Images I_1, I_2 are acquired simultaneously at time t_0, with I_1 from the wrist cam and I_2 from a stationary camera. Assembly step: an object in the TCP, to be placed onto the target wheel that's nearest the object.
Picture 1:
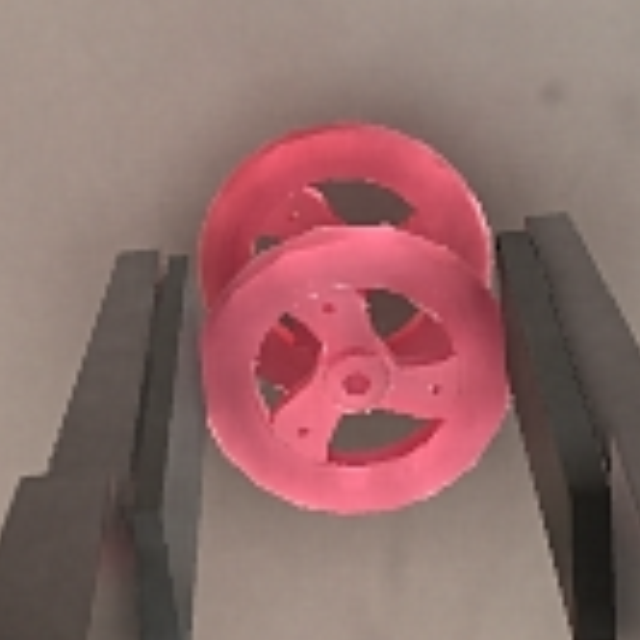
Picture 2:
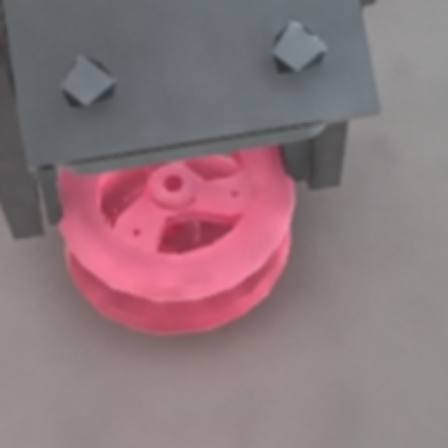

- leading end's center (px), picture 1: (354, 358)
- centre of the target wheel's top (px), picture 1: (344, 273)
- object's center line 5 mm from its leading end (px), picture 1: (356, 384)
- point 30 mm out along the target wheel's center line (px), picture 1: (351, 387)
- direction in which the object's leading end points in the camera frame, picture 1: [-0.02, -0.34, 0.94]
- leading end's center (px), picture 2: (175, 204)
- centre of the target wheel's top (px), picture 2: (175, 228)
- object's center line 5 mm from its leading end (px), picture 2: (173, 183)
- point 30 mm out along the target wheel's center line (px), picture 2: (153, 74)
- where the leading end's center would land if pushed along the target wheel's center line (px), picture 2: (183, 256)
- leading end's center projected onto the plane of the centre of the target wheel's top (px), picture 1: (351, 320)
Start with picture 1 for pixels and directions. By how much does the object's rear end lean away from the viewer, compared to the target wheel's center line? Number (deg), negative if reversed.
7.6
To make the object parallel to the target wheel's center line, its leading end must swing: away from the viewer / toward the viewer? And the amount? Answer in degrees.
away, 7.6°
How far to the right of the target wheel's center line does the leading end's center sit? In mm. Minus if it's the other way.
0
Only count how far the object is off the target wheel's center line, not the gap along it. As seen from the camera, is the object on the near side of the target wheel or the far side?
far
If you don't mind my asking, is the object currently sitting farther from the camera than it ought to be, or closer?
farther
